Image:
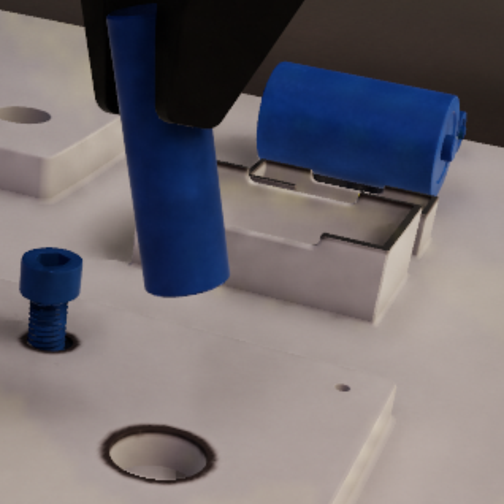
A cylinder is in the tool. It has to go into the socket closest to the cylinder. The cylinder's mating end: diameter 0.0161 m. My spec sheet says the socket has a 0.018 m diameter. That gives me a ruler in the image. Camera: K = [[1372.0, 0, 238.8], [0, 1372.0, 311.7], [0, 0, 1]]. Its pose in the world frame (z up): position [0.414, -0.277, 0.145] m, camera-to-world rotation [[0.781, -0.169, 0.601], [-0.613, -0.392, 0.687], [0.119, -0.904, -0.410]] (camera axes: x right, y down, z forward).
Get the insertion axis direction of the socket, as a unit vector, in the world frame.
[0.00, 0.00, -1.00]

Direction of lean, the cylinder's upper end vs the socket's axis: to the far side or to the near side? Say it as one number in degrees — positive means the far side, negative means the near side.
5

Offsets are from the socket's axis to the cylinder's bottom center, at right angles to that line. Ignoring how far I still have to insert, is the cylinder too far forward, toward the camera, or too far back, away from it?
It's too far back.

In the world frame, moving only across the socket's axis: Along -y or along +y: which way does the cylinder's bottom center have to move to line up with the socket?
-y

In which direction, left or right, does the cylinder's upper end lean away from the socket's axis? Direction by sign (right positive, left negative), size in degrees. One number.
-13

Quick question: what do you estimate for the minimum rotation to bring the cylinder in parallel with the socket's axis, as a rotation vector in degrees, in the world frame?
[12, 7, 0]

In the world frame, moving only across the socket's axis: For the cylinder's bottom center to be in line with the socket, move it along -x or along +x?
-x

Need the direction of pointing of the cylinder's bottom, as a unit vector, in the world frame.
[0.13, -0.21, -0.97]
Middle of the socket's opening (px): [158, 453]
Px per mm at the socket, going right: 5.4
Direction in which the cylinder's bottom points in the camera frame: [0.11, 0.94, 0.33]
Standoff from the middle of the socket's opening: 32.1 mm
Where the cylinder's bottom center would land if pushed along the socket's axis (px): [170, 439]
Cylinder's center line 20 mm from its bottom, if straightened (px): [200, 179]
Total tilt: 14 degrees
